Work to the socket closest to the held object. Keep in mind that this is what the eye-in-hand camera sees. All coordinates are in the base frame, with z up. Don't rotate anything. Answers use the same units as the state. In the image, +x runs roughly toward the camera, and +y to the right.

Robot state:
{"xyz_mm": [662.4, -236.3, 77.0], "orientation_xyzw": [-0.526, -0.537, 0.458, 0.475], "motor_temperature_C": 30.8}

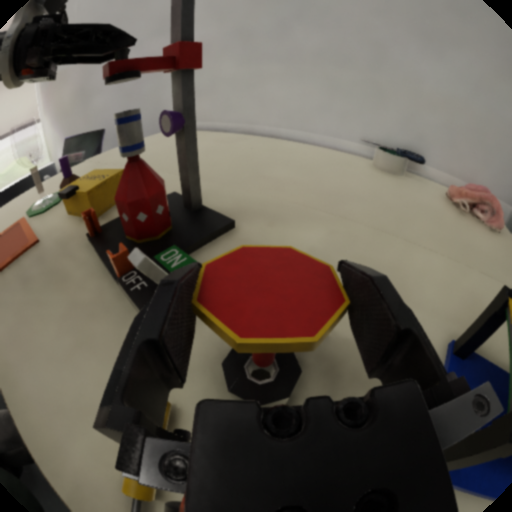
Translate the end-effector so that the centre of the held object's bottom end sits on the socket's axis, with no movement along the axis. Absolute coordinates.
[667.0, -237.2, 77.0]
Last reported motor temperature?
30.8 C
